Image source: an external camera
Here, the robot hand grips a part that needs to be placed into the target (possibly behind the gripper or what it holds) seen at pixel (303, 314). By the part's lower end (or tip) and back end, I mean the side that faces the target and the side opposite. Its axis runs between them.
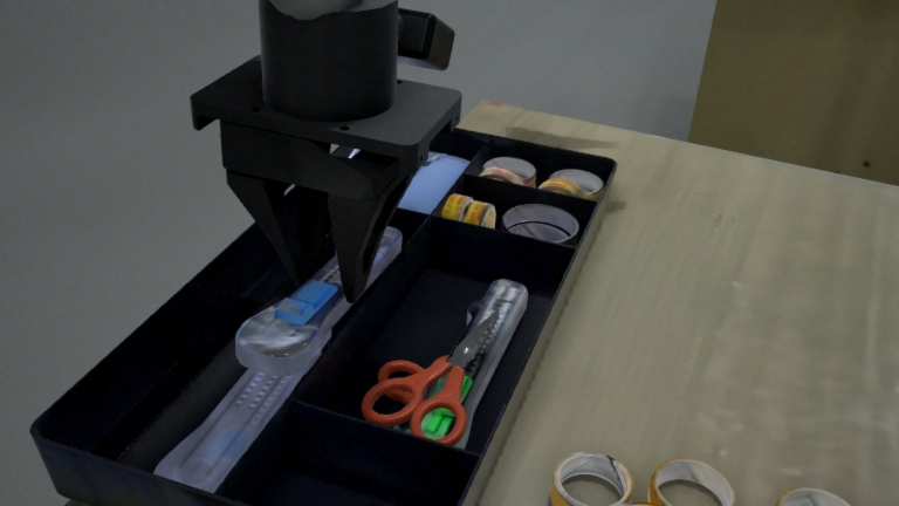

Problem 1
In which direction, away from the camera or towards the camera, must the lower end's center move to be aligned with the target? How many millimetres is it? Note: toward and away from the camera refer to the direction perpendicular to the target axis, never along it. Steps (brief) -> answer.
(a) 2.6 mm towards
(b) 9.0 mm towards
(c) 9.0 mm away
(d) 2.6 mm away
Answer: Lower end at (325, 296), target at (303, 314)
Gap along the axis ≈ 9.0 mm
Pushed straight in, it lands at (326, 310)
Its miss has a component of 3.1 px away from the camera
Scale that way ≈ 1.2 px/mm
Offset = 3.1 / 1.2 = 2.6 mm
=> a
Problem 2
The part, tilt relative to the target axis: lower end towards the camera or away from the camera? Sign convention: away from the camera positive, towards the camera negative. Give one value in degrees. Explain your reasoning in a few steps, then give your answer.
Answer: If it were straight, the part would be seen about 55° from end-on
It's seen about 60° from end-on
Its back end leans 60 - 55 = 5° away from the camera, so its lower end points towards the camera
=> -5
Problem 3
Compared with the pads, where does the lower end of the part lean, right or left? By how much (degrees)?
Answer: 0°
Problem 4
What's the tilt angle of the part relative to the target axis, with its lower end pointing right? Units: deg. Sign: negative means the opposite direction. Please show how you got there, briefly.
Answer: Lower end at (325, 296)
10 mm back along its center line: (326, 278)
If it were straight, that would be at (325, 279)
The difference has a component of 1.2 px right
At about 2.07 px/mm, that's 1.2 / 2.07 = 0.6 mm
Its back end leans asin(0.6 / 10) = 3° that way, so its lower end points left
=> -3
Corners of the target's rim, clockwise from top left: (361, 200), (429, 215), (212, 495), (116, 463)
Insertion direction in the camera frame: [-0.05, 0.84, 0.54]
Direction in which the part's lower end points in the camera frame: [-0.10, 0.89, 0.45]
